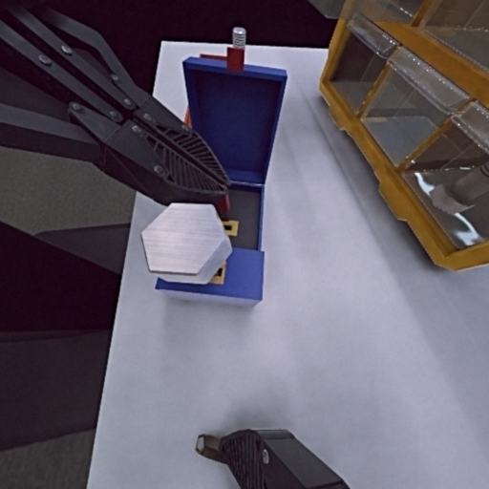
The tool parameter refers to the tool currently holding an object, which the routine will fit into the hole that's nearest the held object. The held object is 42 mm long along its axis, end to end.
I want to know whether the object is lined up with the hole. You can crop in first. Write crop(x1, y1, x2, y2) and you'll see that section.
crop(170, 180, 270, 280)
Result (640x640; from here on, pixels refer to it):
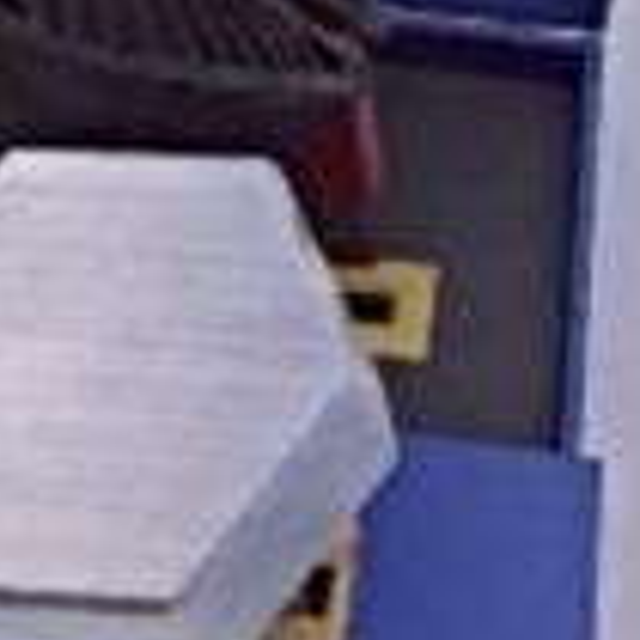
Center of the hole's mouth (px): (354, 302)
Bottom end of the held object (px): (341, 257)
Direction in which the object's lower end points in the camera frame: [0.04, 0.48, 0.87]
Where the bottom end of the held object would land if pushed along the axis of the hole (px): (344, 298)
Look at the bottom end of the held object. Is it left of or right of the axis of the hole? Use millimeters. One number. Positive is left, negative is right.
1.5
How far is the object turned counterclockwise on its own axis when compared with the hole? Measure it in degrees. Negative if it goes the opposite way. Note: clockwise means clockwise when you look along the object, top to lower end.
-5
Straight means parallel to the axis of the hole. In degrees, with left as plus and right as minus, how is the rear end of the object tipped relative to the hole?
+6°
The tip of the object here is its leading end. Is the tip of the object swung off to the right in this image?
Yes.
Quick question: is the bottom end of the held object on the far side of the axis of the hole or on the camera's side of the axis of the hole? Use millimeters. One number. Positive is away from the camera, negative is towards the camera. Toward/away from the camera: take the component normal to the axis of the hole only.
0.9
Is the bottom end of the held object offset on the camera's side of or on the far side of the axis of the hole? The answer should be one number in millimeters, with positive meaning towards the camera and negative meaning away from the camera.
-0.9
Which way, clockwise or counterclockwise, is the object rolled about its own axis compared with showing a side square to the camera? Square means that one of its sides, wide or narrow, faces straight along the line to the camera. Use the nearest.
Clockwise
